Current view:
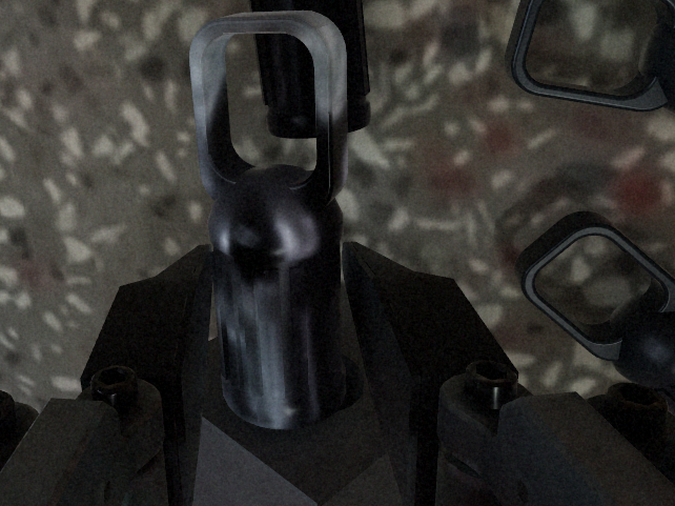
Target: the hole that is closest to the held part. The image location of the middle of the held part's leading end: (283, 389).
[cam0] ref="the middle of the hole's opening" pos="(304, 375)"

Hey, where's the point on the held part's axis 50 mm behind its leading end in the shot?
(274, 178)
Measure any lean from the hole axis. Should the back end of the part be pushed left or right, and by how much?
Right, 5°
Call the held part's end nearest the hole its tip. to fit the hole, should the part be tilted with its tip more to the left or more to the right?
left
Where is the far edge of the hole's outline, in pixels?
(305, 343)
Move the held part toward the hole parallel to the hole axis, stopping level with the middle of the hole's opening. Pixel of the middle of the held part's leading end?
(283, 401)
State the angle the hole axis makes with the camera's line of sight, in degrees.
55 deg
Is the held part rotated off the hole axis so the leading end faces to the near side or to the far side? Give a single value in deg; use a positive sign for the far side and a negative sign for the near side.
1
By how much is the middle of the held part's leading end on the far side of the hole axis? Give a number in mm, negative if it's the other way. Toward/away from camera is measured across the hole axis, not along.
-10.5
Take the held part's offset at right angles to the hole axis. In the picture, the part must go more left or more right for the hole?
More right
